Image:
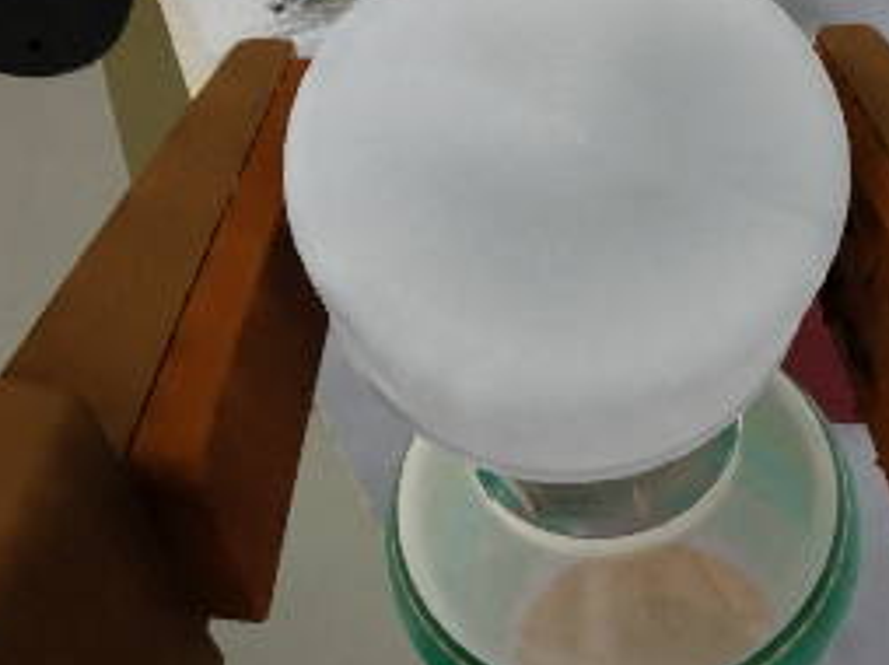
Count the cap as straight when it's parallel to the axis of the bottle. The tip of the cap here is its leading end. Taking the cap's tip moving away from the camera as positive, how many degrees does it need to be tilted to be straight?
-12°

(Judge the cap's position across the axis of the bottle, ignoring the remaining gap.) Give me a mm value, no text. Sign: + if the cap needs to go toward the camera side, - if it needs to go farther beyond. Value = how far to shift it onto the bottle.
-4.4

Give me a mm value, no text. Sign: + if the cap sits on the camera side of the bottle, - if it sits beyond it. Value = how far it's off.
4.4

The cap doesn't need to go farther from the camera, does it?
Yes, it does.

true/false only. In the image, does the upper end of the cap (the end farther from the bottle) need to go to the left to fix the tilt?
true
